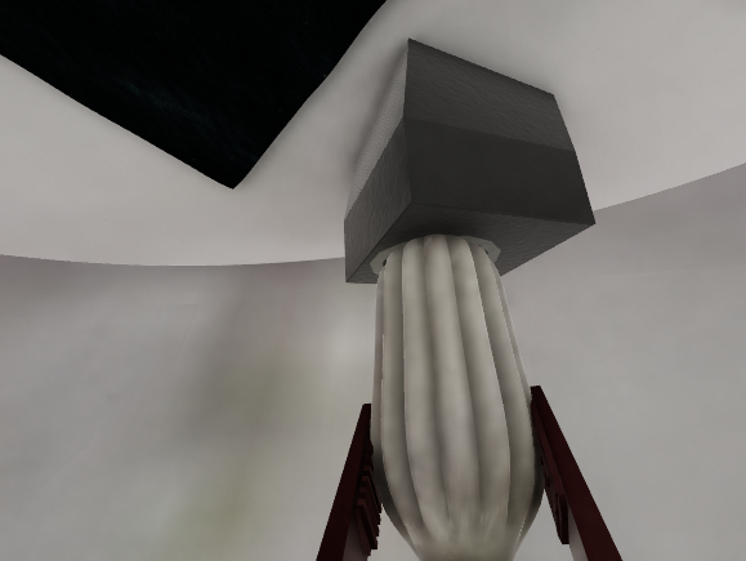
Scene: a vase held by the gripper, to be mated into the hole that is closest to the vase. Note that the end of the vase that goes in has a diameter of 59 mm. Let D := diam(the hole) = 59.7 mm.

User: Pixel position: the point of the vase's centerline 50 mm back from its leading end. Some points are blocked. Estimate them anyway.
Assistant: (445, 357)

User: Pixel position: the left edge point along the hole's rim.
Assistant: (382, 268)

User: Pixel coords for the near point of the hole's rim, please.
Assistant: (432, 241)

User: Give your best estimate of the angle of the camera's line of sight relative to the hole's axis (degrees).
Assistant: 70°

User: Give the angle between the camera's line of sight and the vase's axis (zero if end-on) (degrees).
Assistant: 52°

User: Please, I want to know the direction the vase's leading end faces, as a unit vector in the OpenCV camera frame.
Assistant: [-0.03, -0.76, 0.64]

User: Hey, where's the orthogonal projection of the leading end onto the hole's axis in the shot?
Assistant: (436, 278)

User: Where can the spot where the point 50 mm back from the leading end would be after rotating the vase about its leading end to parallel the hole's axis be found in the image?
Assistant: (447, 367)

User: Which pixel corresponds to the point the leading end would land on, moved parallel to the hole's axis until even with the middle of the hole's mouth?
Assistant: (433, 245)

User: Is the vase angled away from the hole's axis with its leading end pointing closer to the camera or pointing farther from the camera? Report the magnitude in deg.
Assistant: farther, 19°

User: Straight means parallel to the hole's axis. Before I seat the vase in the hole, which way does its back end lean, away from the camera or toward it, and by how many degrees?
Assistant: Toward the camera, by 19 degrees.

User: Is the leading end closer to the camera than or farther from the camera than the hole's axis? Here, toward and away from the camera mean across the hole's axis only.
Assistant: closer

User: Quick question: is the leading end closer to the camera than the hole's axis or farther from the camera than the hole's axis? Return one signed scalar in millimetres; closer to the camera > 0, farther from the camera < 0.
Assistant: +24.4
